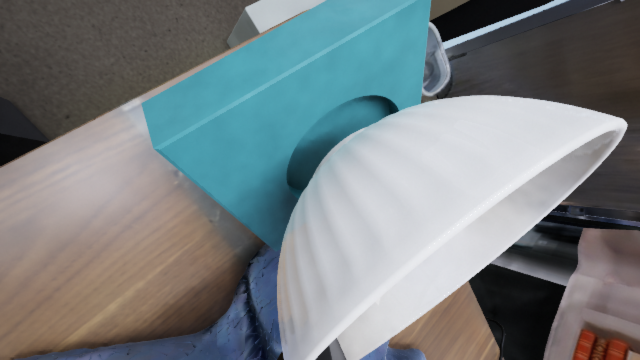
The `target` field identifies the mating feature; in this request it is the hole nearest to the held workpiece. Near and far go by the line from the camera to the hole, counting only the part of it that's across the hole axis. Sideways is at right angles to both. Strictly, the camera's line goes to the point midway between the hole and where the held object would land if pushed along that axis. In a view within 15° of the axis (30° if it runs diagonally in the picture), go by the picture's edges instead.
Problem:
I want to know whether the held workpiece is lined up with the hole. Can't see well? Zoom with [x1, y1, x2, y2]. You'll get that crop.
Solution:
[160, 0, 510, 350]
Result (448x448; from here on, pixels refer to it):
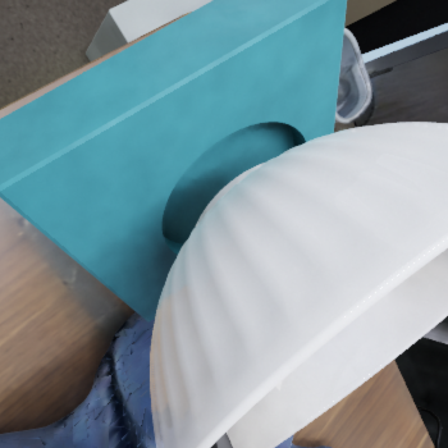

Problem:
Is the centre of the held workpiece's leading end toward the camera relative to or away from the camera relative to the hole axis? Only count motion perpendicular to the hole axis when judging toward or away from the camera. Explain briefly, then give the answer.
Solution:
Leading end at [252, 218], hole at [239, 199]
Gap along the axis ≈ 20.4 mm
Pushed straight in, it lands at [225, 188]
Its miss has a component of 17.5 px toward the camera
Scale that way ≈ 1.27 px/mm
Offset = 17.5 / 1.27 = 13.8 mm
So: Toward

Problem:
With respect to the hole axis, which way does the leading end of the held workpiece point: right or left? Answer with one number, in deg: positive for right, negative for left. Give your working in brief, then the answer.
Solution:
Leading end at [252, 218]
50 mm back along its center line: [340, 316]
If it were straight, that would be at [338, 318]
The difference has a component of 3.1 px right
At about 3.08 px/mm, that's 3.1 / 3.08 = 1.0 mm
Its back end leans asin(1.0 / 50) = 1° that way, so its leading end points left
So: -1

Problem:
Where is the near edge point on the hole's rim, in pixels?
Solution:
[200, 154]

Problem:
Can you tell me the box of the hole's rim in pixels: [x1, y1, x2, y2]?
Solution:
[162, 121, 308, 259]

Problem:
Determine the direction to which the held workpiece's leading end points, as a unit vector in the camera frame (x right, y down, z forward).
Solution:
[-0.50, -0.66, 0.56]

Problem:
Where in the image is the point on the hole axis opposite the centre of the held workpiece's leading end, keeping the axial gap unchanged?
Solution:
[264, 228]
